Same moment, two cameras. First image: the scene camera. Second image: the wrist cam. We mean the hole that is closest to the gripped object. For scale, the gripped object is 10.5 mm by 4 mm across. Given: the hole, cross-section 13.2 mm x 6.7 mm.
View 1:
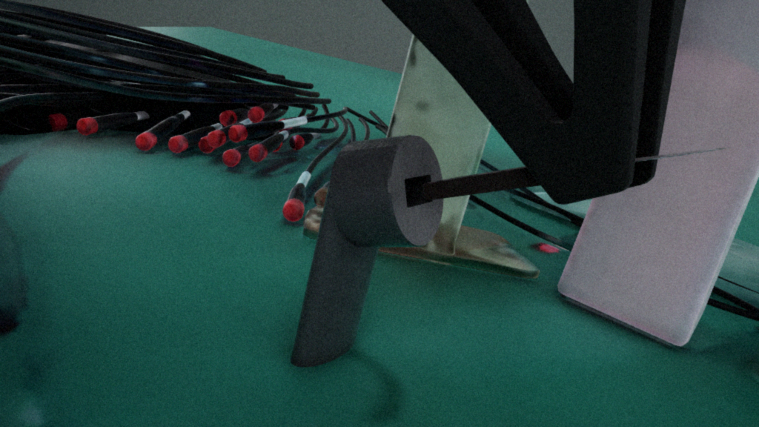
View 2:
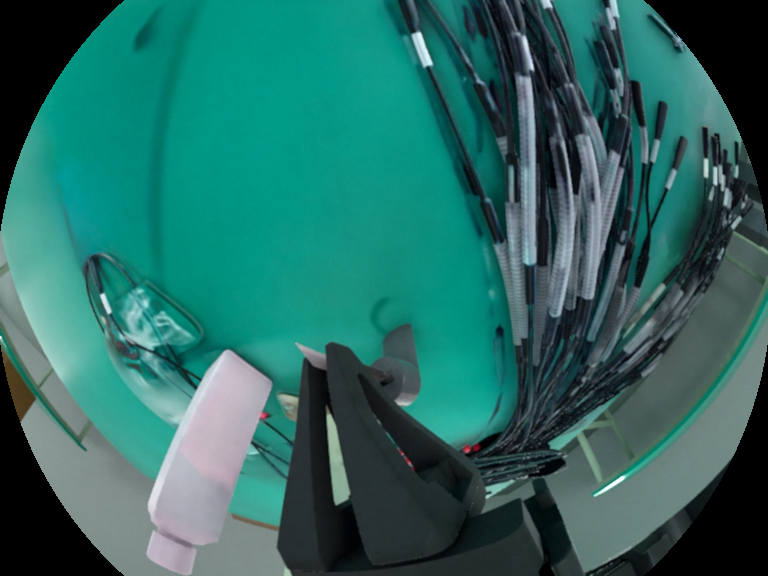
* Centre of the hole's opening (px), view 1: [419, 190]
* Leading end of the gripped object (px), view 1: [434, 189]
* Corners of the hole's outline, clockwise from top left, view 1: [404, 179], [430, 174], [432, 201], [407, 208]
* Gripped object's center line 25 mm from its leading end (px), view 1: [527, 176]
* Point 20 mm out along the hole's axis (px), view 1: [498, 185]
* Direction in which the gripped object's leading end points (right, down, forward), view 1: [-0.73, 0.09, 0.68]
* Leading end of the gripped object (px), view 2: [377, 379]
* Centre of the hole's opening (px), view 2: [383, 380]
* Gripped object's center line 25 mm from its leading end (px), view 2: [351, 371]
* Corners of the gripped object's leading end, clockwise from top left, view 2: [368, 380], [384, 372], [387, 378], [371, 387]
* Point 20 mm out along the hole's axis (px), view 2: [356, 374]
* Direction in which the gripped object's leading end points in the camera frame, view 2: [0.46, 0.44, 0.78]
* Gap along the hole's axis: 3.8 mm
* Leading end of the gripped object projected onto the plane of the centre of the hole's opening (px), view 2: [382, 380]
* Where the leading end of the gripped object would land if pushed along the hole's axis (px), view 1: [420, 190]
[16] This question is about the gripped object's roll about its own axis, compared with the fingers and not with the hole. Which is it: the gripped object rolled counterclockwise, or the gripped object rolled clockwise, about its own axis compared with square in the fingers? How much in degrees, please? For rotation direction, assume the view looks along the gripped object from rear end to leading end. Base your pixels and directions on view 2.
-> 0 degrees
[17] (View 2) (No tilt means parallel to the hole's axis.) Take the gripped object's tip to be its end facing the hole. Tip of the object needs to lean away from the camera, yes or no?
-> No
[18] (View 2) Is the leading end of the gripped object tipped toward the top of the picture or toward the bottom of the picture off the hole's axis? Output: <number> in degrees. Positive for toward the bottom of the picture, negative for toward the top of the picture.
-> 3
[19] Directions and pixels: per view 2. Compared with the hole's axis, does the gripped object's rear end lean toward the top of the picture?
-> Yes
